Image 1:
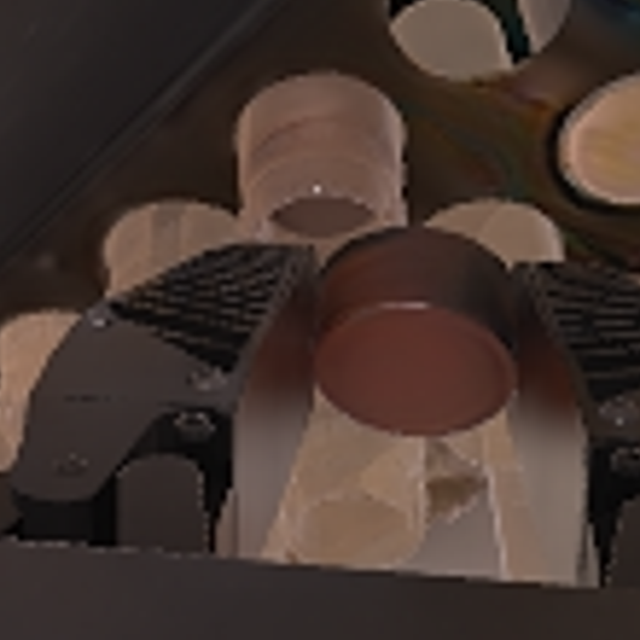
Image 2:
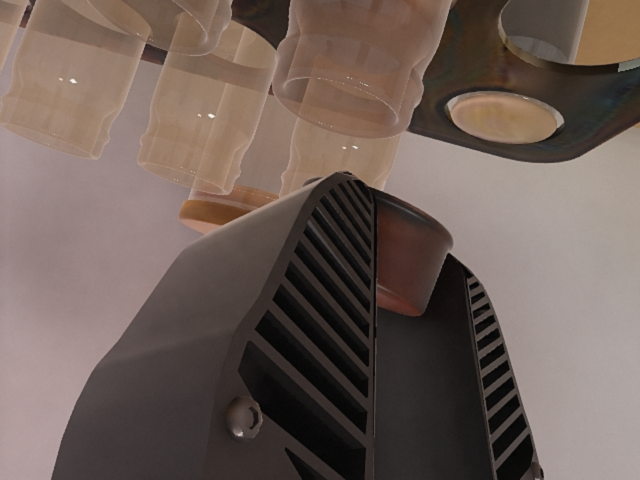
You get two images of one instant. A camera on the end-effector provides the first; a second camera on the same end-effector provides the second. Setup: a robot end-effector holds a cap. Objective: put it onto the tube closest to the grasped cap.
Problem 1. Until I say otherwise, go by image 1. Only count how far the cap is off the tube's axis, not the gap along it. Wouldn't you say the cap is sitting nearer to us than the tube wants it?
Yes

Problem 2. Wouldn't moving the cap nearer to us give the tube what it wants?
No

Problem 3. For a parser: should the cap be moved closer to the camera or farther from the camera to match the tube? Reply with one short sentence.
It should be moved farther from the camera.

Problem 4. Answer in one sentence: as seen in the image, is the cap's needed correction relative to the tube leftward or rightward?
Its needed correction is leftward.

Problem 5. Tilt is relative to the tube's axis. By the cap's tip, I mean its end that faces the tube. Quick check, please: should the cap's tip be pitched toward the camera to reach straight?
No

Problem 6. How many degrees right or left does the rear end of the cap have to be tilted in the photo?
8° right.

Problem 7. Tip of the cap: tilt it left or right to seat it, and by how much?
Left by 8°

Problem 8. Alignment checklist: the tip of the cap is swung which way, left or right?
right
